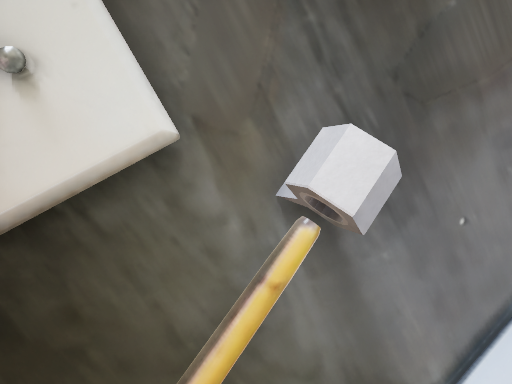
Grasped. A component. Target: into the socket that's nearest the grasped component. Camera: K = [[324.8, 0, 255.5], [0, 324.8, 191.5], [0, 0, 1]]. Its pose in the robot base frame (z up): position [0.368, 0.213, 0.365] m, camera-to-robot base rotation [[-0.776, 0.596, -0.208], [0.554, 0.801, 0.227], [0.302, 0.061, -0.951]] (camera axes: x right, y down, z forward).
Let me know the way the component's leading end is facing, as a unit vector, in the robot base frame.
[-0.95, -0.30, 0.04]
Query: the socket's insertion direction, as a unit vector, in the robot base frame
[-0.95, -0.30, 0.00]
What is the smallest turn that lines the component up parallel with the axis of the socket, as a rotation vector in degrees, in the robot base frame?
[1, -2, 0]
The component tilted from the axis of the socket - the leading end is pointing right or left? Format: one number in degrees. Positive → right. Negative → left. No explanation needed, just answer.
+1
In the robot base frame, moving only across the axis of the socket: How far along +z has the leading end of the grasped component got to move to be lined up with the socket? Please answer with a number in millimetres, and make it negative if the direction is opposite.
-6
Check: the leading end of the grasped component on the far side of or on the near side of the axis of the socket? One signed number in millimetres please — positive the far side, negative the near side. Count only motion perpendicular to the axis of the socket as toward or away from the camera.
-7
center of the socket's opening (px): [323, 208]
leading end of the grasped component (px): [311, 222]
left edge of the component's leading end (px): [300, 215]
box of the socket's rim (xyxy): [303, 195, 343, 222]
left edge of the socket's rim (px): [303, 196]
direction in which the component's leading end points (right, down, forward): [0.58, -0.81, 0.10]
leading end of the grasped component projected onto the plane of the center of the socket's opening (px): [323, 203]
